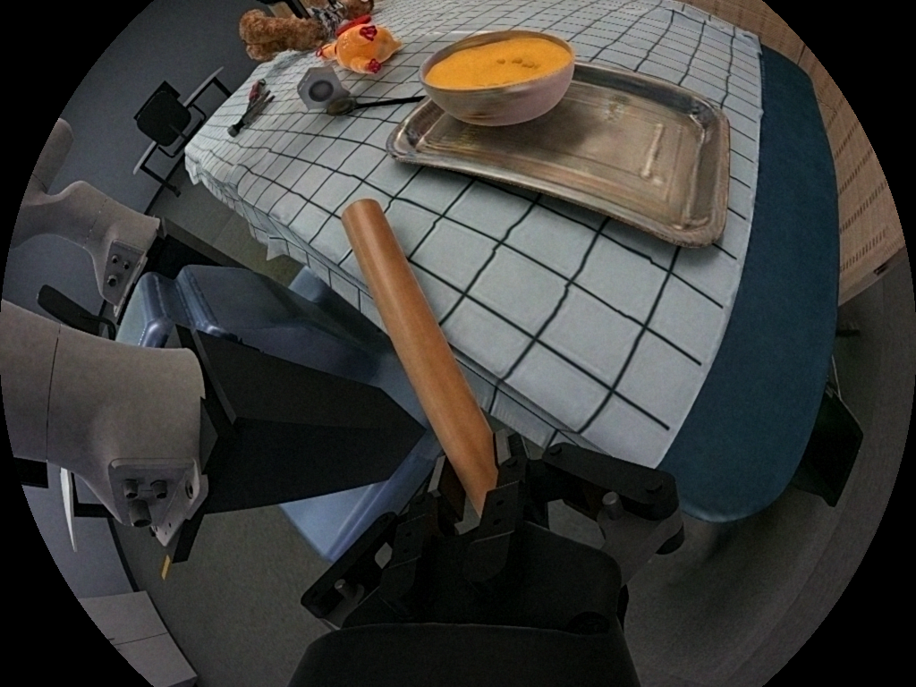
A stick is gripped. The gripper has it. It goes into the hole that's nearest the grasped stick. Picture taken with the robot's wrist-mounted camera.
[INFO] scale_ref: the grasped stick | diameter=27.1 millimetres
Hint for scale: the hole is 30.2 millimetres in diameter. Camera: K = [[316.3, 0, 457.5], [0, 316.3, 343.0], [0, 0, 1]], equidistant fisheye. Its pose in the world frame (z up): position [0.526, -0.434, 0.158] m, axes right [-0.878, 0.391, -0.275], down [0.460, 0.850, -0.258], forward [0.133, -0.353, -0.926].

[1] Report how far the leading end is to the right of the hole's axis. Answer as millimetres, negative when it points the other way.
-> 1.7
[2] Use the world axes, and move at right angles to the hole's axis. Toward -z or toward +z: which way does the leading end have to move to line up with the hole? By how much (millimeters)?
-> +z, 10.0 mm
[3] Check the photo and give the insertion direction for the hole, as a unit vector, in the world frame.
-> [0.00, -1.00, 0.00]
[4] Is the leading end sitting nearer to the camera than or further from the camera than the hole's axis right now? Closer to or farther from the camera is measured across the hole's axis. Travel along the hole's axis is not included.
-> Further
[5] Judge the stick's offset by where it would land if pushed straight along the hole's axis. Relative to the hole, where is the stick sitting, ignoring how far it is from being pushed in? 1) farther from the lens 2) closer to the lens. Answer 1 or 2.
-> 1
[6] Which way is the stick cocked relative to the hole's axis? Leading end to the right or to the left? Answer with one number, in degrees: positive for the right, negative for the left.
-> -4
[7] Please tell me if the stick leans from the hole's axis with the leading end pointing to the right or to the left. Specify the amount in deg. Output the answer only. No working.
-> Left, 4 deg
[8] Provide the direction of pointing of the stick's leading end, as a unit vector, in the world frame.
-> [0.00, -0.98, 0.21]
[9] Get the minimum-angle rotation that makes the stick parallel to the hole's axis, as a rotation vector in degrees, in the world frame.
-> [12, 0, 0]
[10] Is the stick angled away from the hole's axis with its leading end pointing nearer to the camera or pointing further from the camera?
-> Nearer
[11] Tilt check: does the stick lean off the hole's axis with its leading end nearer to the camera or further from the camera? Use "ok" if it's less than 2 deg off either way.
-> Nearer
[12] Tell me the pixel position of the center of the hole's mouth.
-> [321, 90]
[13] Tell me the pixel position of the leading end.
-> [360, 212]
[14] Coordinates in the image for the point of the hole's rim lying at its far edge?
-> [323, 101]
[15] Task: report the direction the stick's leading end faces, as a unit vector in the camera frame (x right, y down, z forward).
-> [-0.44, -0.88, 0.15]
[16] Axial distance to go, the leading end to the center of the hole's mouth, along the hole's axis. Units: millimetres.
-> Unclear from this far: about 210 to 254 mm. A closer look would settle it.
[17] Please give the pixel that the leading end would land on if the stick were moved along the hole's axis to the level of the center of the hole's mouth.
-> [324, 97]
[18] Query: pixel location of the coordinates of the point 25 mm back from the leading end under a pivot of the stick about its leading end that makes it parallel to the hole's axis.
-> [368, 237]
